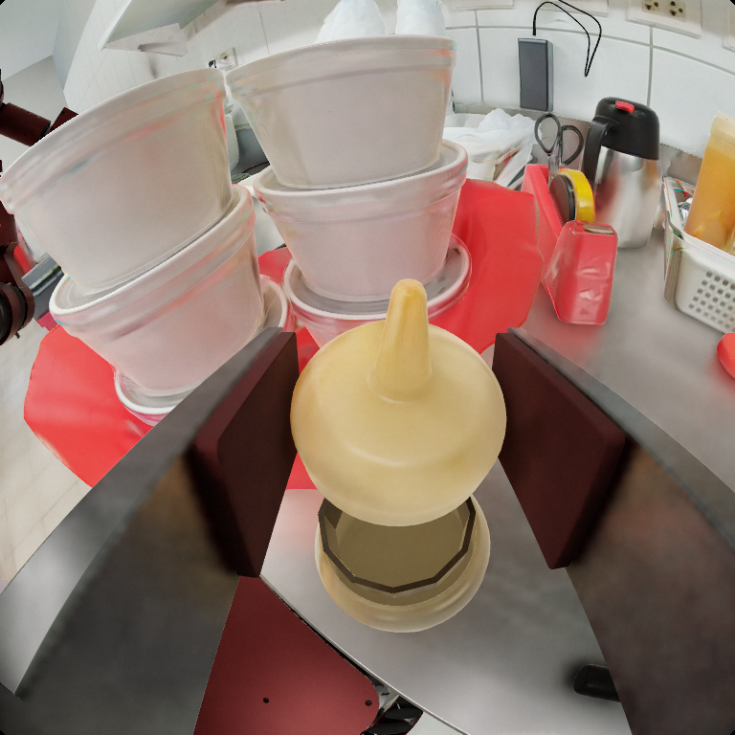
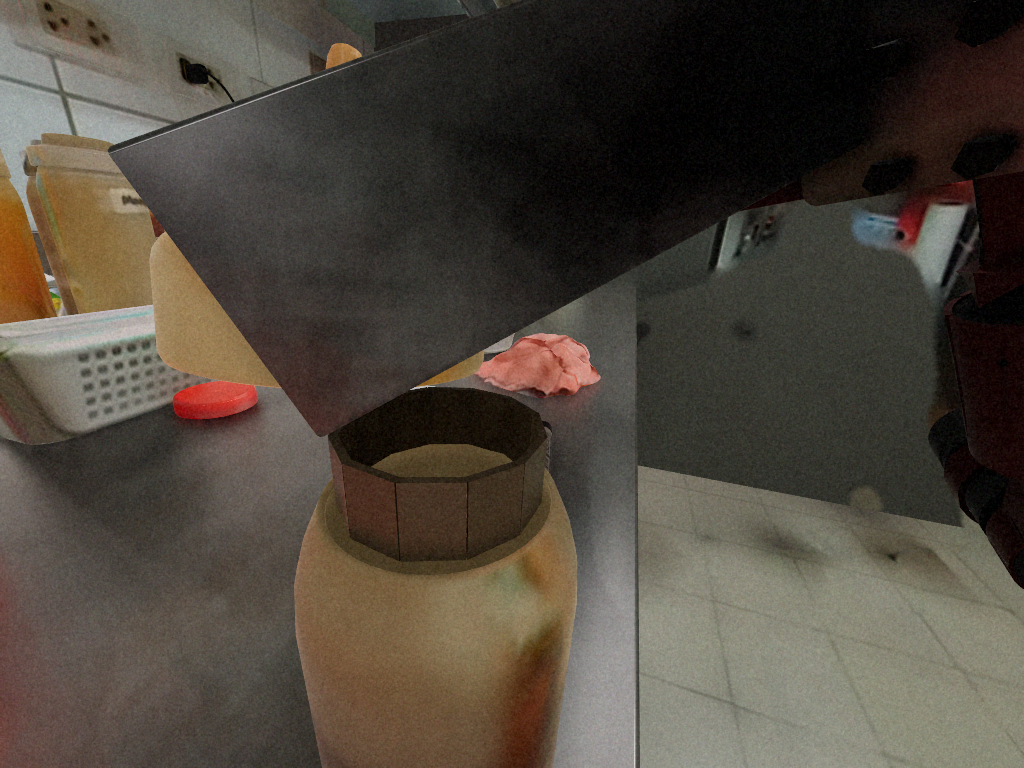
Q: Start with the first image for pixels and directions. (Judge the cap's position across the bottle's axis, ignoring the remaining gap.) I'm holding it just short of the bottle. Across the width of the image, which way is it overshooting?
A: To the right.
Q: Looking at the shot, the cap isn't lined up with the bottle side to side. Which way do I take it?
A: Left
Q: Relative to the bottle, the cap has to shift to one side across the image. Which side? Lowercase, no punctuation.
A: left
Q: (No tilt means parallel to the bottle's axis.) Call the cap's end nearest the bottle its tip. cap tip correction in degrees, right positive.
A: 6
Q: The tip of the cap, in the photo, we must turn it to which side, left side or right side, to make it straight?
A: right
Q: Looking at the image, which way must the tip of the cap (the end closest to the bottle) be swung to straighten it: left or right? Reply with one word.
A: right
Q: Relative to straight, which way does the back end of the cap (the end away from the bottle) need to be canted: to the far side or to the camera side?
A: Far side
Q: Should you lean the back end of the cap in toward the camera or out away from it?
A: away
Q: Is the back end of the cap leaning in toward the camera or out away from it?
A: toward
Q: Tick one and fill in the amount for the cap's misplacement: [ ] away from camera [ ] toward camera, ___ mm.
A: Away from camera, 14.5 mm
